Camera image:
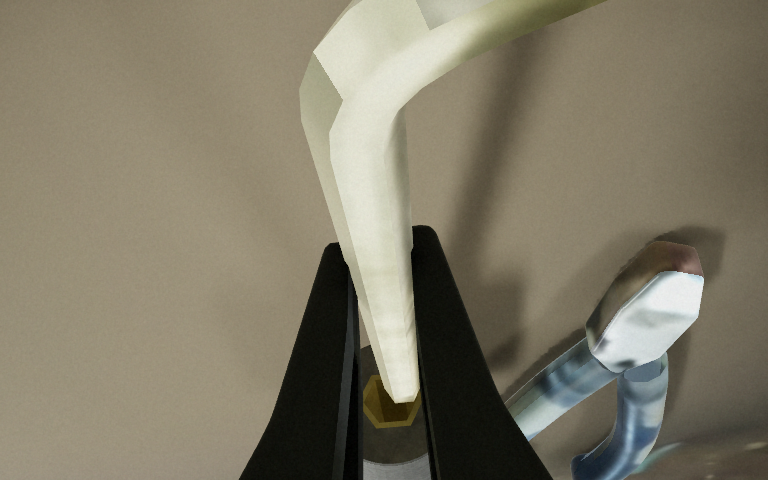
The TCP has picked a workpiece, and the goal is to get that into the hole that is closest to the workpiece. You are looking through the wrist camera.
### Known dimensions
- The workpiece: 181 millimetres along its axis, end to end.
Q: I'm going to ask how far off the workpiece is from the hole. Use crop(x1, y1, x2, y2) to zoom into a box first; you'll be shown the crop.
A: crop(330, 290, 490, 450)
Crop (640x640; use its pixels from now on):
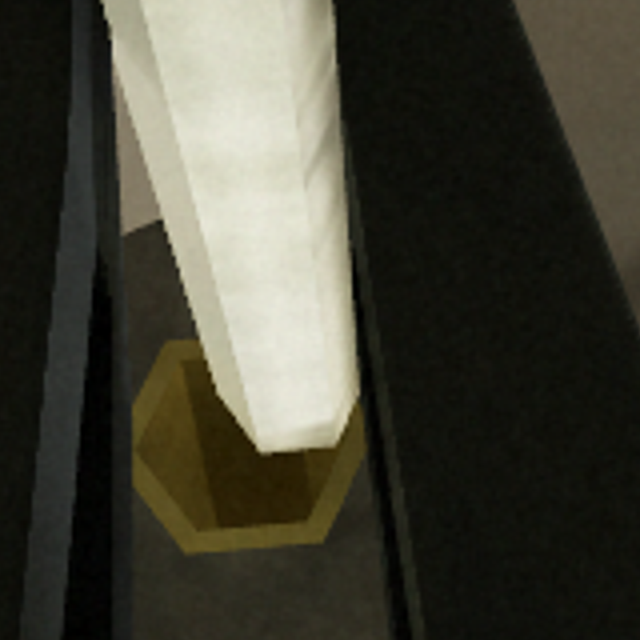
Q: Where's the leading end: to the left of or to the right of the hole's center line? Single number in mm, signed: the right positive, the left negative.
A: 3.7
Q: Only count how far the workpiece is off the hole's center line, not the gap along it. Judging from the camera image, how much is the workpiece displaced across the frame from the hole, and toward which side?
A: 3.7 mm toward the right
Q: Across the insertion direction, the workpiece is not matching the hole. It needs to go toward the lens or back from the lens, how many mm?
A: Toward the lens, 2.1 mm.
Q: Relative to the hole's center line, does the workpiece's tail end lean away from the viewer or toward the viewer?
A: toward
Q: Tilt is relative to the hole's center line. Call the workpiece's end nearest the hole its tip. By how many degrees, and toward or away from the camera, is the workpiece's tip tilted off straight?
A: 16 degrees, away from the camera.
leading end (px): (291, 384)
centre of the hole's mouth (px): (242, 439)
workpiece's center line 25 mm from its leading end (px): (279, 312)
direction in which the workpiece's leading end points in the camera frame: [0.05, 0.32, 0.95]
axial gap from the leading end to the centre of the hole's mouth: 2.4 mm
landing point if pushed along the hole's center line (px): (294, 399)
